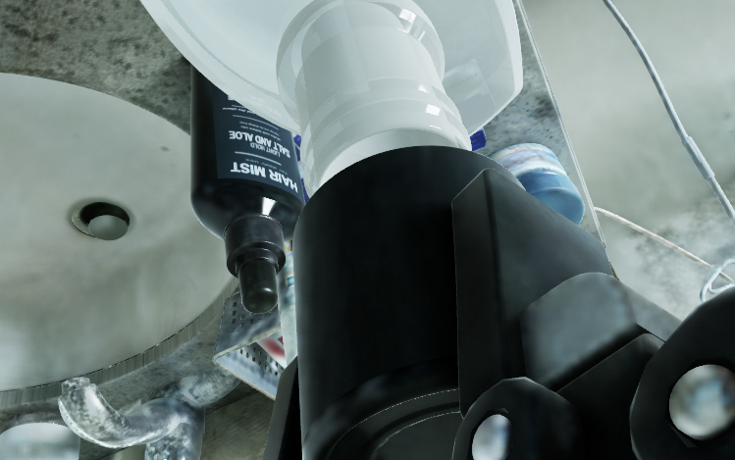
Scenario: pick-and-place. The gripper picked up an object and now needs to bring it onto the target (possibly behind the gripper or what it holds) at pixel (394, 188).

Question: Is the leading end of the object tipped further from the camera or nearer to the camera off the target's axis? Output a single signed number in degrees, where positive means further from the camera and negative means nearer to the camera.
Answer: 5

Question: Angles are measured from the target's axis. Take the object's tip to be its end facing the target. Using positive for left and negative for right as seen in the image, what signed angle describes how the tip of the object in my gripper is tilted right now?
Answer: -4°

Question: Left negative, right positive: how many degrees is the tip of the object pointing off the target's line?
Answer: 4°

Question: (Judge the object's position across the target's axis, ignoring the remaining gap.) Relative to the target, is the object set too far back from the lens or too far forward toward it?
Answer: Too far forward toward the lens, 12.9 mm.

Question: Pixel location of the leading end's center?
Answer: [413, 240]

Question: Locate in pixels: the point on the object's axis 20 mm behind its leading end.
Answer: [431, 334]

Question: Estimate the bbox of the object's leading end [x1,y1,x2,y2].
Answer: [292, 143, 532, 316]

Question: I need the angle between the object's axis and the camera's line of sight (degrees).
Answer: 47

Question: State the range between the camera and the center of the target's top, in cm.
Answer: 14.5 cm

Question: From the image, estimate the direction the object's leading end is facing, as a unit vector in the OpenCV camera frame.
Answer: [-0.10, -0.71, 0.70]

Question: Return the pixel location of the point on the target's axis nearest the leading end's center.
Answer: [422, 282]

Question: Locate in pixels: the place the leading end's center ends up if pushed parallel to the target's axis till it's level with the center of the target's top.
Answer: [383, 144]
